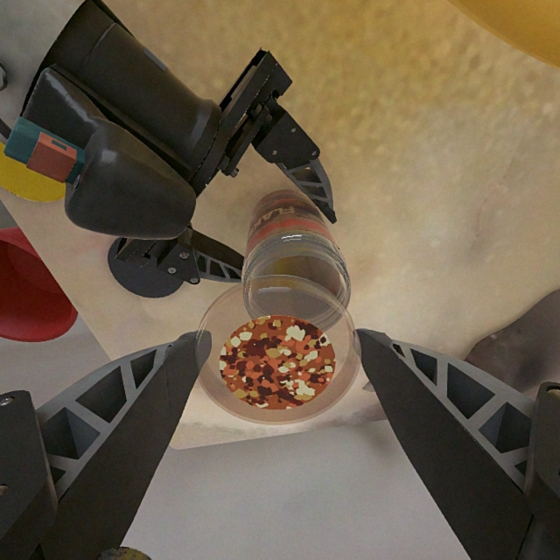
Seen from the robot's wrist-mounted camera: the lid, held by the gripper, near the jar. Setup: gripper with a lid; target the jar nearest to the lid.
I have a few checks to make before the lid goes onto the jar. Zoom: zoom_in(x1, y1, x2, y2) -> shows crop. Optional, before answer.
zoom_in(80, 170, 380, 470)
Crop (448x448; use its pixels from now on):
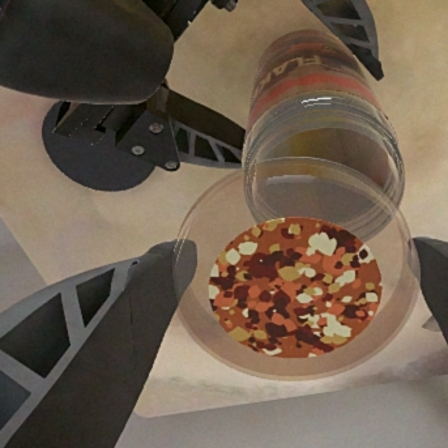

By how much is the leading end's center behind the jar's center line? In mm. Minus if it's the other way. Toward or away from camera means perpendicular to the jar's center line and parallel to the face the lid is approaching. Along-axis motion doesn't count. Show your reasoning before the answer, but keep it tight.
Leading end at (294, 264), jar at (325, 195)
Gap along the axis ≈ 38.1 mm
Pushed straight on, it lands at (291, 189)
Its miss has a component of 9.3 px toward the viewer
Scale that way ≈ 2.29 px/mm
Offset = 9.3 / 2.29 = 4.1 mm
Answer: -4.1

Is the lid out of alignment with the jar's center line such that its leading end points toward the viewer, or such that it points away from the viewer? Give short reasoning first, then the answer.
If it were straight, the lid would be seen about 44° from end-on
It's seen about 36° from end-on
Its tail end leans 44 - 36 = 8° toward the viewer, so its leading end points away from the viewer
Answer: Away
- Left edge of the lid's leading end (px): (178, 276)
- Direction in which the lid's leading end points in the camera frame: [-0.03, -0.38, 0.92]
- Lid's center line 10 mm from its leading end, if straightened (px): (296, 291)
